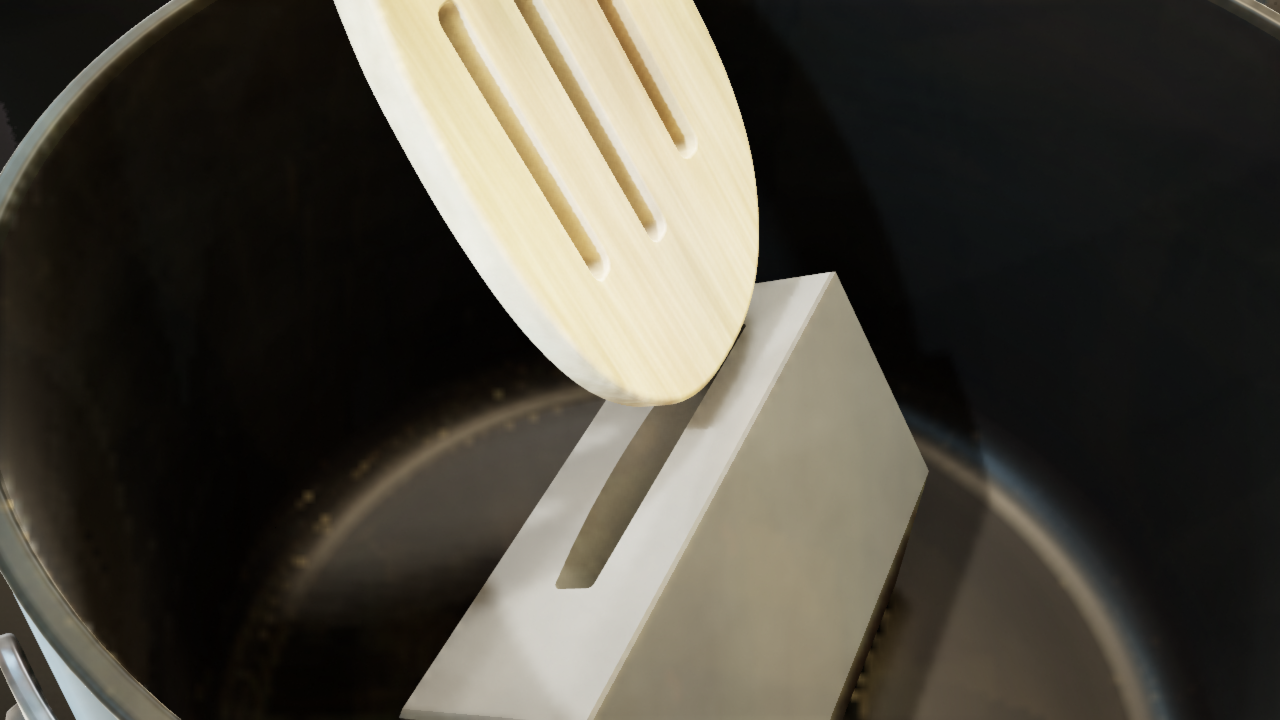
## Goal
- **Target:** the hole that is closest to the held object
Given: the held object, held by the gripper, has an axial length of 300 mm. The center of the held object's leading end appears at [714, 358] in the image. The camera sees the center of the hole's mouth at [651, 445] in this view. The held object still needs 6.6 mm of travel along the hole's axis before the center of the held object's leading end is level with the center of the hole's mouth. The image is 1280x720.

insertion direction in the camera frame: [0.44, 0.77, 0.46]
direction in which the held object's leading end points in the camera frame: [0.43, 0.77, 0.47]
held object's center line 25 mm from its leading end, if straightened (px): [635, 212]
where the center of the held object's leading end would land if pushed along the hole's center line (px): [733, 393]
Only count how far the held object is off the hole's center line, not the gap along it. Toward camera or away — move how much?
1.3 mm toward the camera.
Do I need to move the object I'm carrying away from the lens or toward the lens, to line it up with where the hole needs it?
I need to move it toward the lens.
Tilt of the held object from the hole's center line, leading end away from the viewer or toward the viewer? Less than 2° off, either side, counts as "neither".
neither
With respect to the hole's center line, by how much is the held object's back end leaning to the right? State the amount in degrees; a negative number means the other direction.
0
